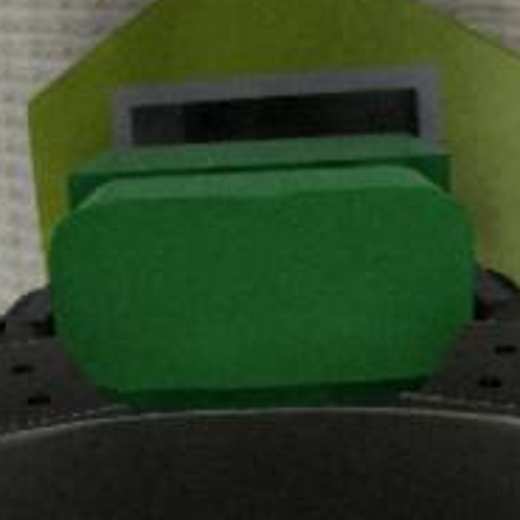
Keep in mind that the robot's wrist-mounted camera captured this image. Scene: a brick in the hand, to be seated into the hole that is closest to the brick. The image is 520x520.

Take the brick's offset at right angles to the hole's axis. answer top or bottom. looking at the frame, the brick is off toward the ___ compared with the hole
bottom
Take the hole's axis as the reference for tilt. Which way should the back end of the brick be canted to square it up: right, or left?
It should be canted left.
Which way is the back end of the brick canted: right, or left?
It's canted right.
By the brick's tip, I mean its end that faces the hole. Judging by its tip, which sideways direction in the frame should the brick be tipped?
Right
